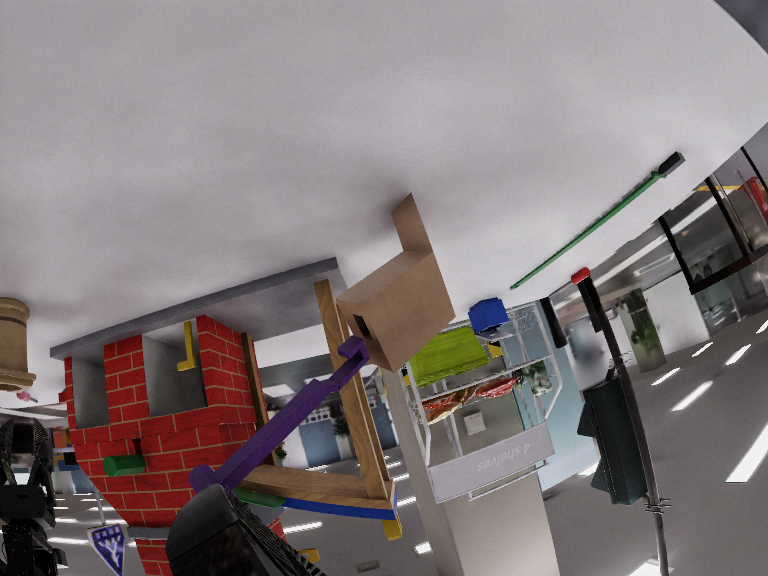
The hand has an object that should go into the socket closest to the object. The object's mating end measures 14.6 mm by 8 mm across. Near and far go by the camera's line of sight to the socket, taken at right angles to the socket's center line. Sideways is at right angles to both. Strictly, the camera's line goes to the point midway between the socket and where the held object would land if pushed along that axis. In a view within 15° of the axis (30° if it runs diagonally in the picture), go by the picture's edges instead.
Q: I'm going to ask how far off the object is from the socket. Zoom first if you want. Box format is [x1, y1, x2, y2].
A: [220, 290, 390, 460]
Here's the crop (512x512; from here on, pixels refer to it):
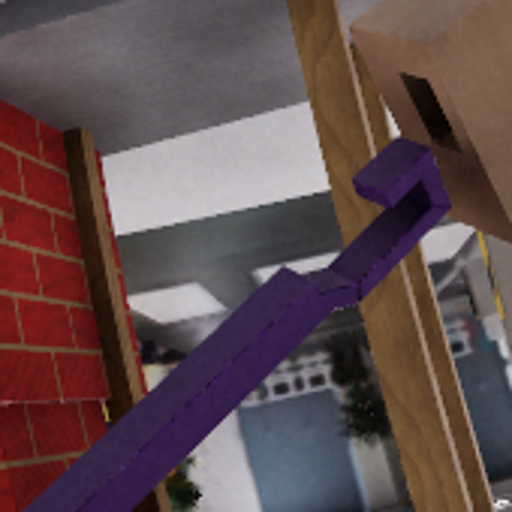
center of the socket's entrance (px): [430, 113]
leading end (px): [425, 171]
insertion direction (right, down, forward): [0.70, -0.52, 0.49]
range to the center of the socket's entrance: 18.9 cm
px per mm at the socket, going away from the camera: 2.2
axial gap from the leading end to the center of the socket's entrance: 6.9 mm
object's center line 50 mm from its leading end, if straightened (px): [198, 351]
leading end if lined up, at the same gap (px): [401, 135]
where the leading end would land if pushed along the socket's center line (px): [454, 148]
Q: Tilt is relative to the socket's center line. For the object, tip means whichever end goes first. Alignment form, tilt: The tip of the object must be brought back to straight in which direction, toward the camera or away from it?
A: The tip must be brought back 6° toward the camera.
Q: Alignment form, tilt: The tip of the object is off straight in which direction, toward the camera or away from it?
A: The tip is off straight by 6° away from the camera.
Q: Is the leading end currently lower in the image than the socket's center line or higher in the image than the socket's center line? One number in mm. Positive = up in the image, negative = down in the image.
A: -7.4
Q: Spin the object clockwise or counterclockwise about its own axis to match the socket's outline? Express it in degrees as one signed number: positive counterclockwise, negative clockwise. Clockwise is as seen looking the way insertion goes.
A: 11
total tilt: 8°
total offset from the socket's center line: 7.6 mm
